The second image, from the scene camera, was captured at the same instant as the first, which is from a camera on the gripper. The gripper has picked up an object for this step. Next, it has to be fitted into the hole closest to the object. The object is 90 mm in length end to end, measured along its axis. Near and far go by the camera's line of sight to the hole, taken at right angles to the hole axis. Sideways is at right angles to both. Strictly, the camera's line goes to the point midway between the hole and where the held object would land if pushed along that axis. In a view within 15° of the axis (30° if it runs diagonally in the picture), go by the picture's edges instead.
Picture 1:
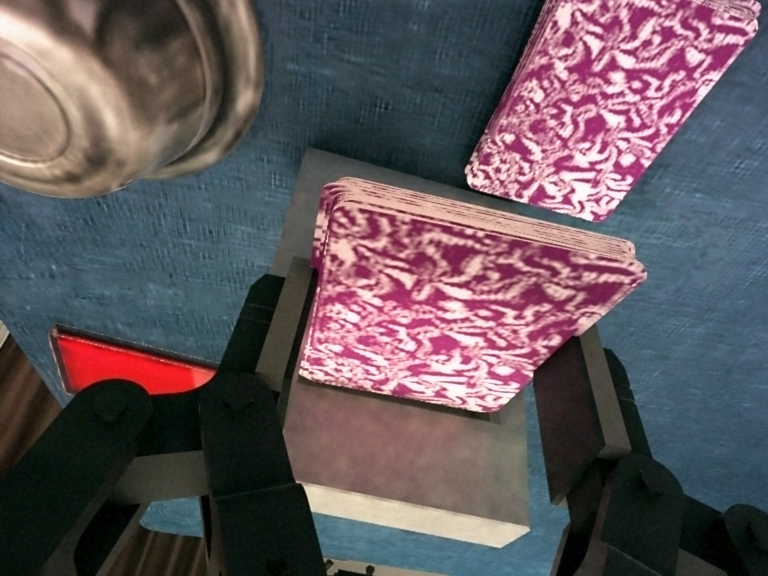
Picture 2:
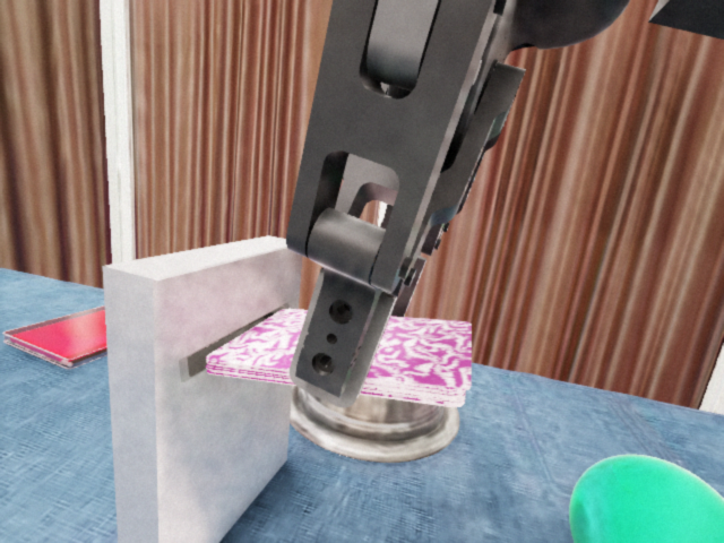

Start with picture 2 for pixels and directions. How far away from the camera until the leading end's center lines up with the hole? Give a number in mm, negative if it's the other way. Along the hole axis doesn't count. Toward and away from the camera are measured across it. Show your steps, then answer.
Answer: Picture 2: leading end at (248, 334), hole at (246, 334)
Picture 1: leading end at (393, 387), hole at (391, 388)
Let g be the gap along the axis, d the offset away from picture 2's camera, and s the offset downward in picture 2
s ≈ -0.2 mm
In picture 2 it looks 1.0 mm out along the axis: 0.84 g + 0.54 d = 1.0
In picture 1 it looks 0.5 mm across the axis (right is positive): -0.99 d + 0.14 s = 0.5
Solving: g = 1.5 mm, d = -0.5 mm
So: 0.5
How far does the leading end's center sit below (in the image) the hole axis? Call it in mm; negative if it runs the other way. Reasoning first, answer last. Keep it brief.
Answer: Leading end at (248, 334), hole at (246, 334)
Gap along the axis ≈ 1.6 mm
Pushed straight in, it lands at (245, 333)
Its miss has a component of 0.5 px toward the top of the picture
Scale that way ≈ 2.45 px/mm
Offset = 0.5 / 2.45 = 0.2 mm
So: -0.2
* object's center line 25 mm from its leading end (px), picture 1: (412, 356)
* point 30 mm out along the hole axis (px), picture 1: (421, 338)
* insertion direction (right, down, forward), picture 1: [-0.26, 0.57, 0.78]
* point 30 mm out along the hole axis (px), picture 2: (309, 352)
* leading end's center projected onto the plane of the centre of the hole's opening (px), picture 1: (392, 389)
